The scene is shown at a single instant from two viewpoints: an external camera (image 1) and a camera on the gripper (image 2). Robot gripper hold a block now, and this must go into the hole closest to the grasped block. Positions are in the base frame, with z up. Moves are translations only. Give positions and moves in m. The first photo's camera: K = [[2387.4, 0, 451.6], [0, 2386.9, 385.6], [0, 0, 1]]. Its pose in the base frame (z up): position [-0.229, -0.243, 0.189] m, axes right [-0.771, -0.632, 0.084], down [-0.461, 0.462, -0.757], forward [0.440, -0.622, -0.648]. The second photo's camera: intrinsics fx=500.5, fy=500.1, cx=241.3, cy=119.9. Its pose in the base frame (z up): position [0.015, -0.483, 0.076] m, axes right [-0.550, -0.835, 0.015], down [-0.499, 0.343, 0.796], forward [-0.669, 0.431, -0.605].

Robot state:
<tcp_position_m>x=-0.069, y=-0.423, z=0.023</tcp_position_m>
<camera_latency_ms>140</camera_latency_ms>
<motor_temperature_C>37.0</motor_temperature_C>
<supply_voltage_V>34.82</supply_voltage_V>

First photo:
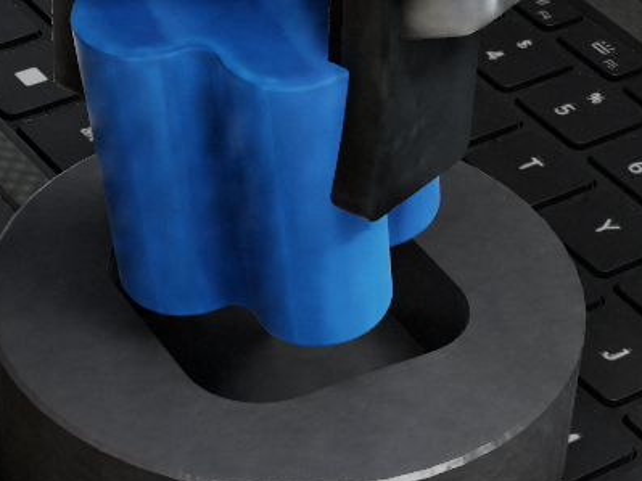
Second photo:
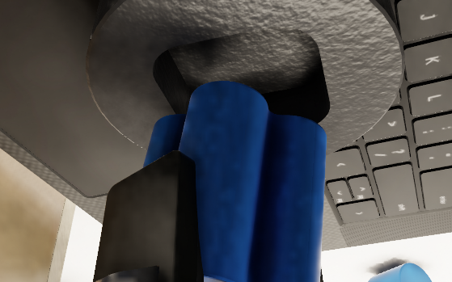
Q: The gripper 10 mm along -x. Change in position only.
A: x=-0.010, y=0.000, z=0.000
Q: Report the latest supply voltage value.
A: 34.82 V
